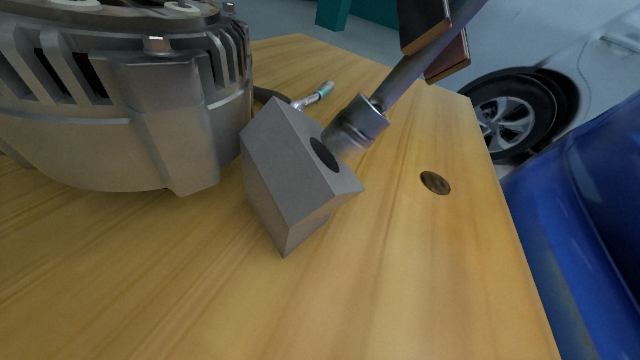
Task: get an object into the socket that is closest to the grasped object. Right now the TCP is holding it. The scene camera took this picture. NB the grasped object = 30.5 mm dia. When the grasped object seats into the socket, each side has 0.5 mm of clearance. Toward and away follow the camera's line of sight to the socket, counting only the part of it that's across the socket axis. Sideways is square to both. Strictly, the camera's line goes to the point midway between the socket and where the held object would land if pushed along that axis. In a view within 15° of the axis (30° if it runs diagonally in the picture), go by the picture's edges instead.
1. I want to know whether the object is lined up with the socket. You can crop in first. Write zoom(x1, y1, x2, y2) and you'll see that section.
zoom(270, 0, 550, 280)
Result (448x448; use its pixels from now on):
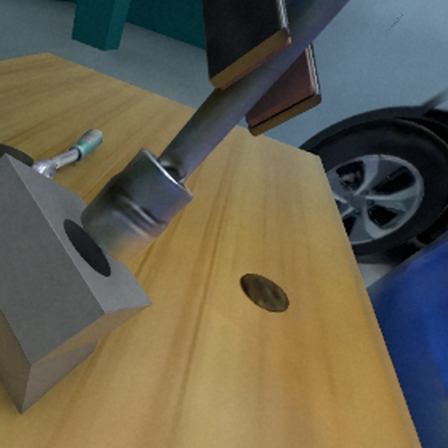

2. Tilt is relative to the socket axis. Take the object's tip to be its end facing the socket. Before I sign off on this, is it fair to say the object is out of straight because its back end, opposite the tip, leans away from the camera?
No

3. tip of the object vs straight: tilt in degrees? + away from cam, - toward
+7°

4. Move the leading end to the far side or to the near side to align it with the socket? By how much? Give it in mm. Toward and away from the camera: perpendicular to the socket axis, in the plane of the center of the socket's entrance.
Can't tell exactly from this view: somewhere between 4.0 mm to the near side and 7.0 mm to the far side. A closer look or another angle would help.

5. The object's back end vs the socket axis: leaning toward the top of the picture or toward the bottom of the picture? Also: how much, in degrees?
7° up

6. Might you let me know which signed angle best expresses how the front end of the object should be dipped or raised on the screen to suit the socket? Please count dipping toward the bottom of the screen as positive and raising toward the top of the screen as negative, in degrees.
-7°
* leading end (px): (106, 237)
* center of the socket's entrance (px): (88, 247)
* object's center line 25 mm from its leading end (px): (148, 193)
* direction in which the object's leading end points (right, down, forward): [-0.62, 0.62, 0.48]
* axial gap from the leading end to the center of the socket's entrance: 8.9 mm
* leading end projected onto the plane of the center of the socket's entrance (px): (91, 249)
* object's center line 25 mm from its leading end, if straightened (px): (154, 199)
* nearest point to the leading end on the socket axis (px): (103, 235)
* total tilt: 10°
